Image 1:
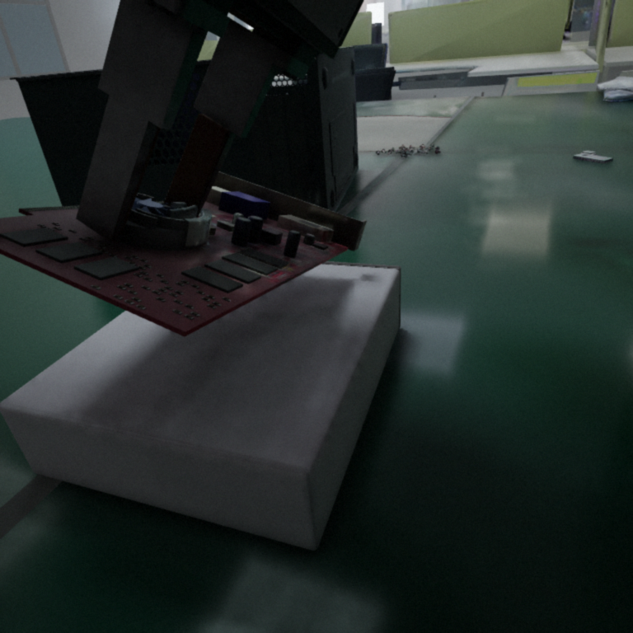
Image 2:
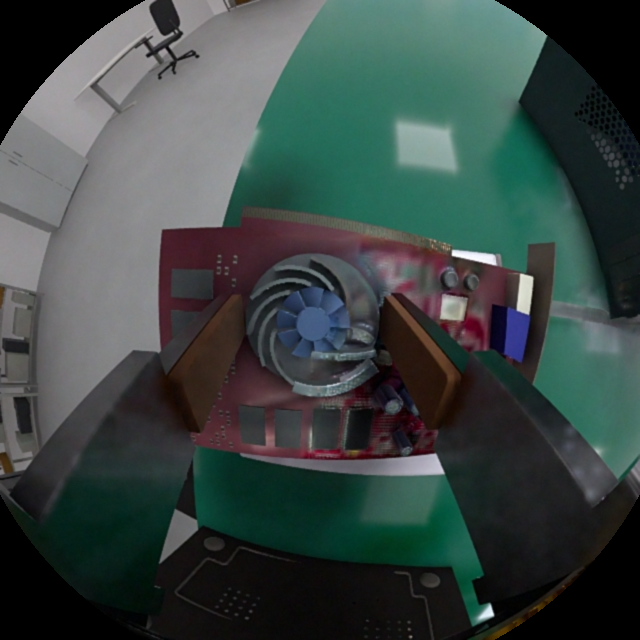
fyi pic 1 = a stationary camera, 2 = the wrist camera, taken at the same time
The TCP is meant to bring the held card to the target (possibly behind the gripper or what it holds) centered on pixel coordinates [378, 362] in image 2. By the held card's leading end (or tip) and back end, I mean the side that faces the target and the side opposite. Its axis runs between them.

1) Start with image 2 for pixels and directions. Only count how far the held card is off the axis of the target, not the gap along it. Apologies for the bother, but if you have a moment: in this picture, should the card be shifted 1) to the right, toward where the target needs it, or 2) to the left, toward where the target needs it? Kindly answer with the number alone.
1
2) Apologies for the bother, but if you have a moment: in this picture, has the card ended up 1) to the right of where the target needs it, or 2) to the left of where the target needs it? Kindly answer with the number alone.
2
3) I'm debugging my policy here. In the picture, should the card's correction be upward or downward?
Downward
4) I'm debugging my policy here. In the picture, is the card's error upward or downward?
Upward
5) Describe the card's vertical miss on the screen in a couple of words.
Too far up
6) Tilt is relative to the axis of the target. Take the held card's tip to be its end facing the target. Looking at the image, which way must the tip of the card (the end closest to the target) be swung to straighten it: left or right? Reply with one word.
right
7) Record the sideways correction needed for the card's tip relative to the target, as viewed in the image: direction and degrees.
Right, 12°
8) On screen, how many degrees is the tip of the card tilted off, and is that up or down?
17°, up
